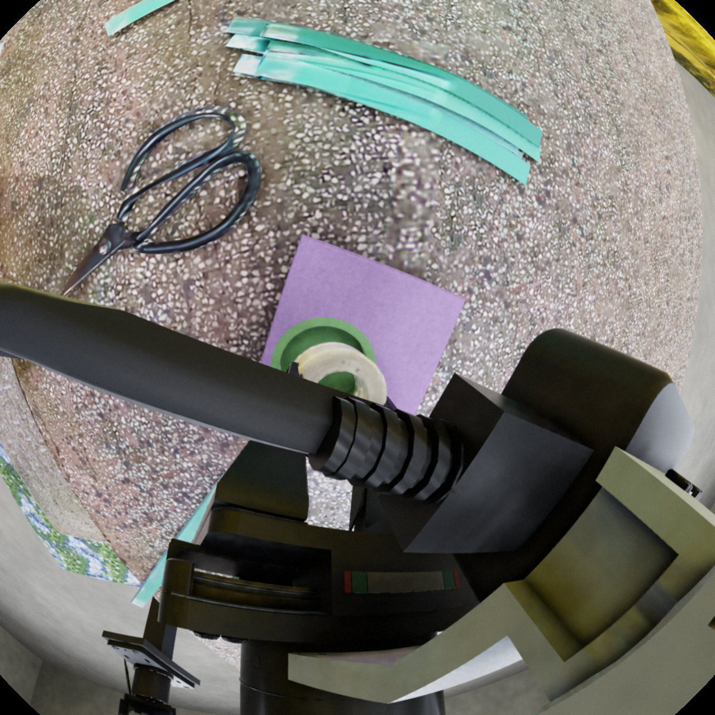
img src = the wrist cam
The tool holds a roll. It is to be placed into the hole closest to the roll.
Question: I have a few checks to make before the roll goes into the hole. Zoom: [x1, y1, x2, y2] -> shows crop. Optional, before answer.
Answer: [250, 280, 420, 450]
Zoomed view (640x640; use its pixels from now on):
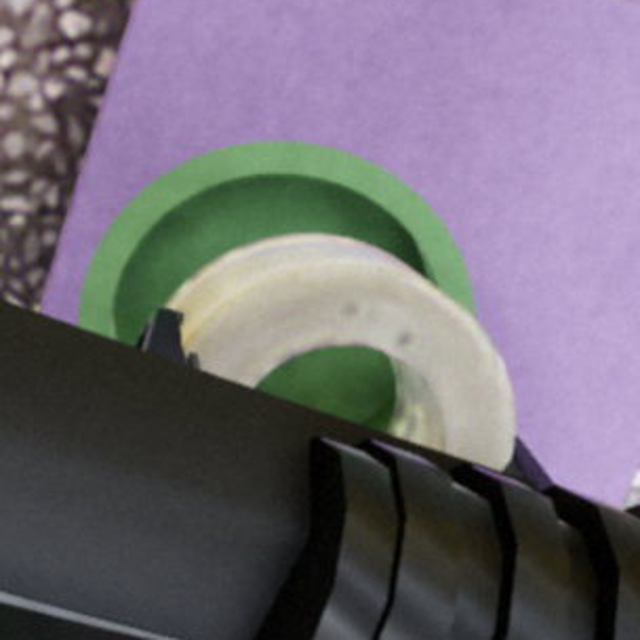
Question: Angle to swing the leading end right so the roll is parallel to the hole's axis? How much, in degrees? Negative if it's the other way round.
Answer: 8
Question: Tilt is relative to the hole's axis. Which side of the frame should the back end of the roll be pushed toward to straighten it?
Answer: Left
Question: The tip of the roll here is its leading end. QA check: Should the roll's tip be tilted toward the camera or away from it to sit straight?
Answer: The tip should be tilted 2° toward the camera.
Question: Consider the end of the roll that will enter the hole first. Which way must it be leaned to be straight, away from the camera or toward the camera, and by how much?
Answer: Toward the camera, 2°
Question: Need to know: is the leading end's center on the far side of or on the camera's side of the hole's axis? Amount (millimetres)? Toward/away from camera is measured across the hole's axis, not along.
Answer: Far side, 3 mm
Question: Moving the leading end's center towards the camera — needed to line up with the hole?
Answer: Yes
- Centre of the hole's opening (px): [278, 336]
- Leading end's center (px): [302, 398]
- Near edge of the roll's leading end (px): [261, 236]
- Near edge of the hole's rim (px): [239, 175]
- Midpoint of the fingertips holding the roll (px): [319, 412]
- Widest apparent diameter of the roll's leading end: 335 px
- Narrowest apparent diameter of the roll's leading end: 312 px
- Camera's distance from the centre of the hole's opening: 16.4 cm
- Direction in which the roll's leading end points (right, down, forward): [-0.30, -0.25, 0.92]
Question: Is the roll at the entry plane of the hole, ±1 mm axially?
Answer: No
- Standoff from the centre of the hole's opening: 14 mm
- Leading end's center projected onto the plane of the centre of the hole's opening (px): [291, 356]
